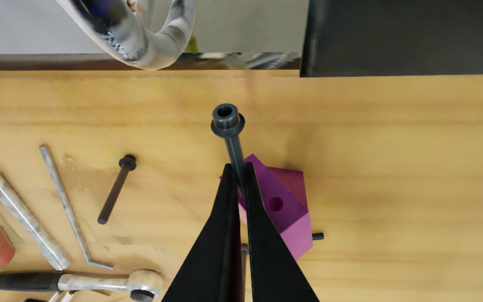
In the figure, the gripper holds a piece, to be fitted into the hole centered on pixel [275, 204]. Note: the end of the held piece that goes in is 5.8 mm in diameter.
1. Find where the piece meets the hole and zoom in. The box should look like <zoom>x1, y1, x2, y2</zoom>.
<zoom>200, 130, 310, 240</zoom>
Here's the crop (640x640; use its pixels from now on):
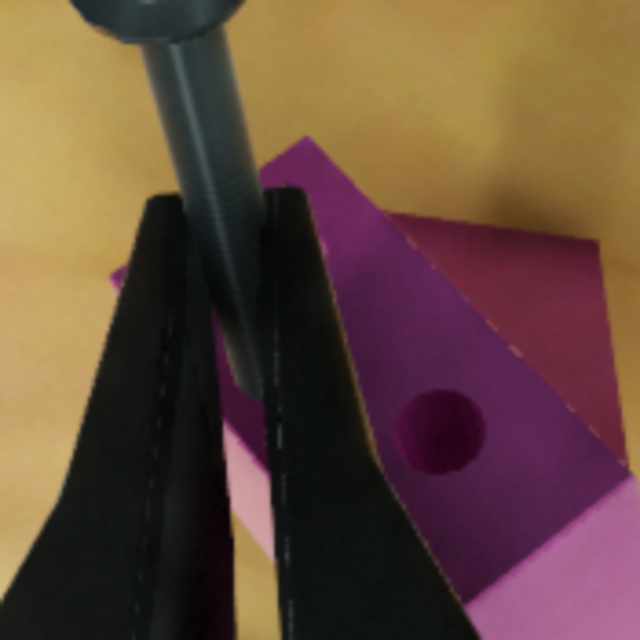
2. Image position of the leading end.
(269, 374)
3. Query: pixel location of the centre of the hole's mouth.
(439, 431)
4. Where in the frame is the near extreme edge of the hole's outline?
(455, 472)
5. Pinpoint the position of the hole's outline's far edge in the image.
(424, 392)
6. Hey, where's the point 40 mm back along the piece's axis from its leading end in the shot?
(189, 63)
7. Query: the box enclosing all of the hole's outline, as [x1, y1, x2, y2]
[392, 389, 486, 474]
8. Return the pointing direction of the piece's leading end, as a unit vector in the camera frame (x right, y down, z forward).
[0.14, 0.61, 0.78]
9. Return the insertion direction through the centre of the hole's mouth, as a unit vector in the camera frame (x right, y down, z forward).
[0.21, 0.58, 0.79]
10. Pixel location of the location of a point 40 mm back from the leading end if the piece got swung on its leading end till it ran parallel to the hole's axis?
(145, 80)
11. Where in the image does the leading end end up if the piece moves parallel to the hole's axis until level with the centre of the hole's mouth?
(280, 399)
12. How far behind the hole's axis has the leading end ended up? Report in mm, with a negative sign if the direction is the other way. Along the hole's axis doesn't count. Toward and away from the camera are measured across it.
7.7
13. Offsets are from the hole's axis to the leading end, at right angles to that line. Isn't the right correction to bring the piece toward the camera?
Yes
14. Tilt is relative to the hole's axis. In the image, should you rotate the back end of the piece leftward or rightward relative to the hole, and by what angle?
Leftward, 4.4°
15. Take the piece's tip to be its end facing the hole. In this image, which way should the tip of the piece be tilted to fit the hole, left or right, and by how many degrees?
Right, 4.4 degrees
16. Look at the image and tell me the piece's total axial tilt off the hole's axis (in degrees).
4.4°
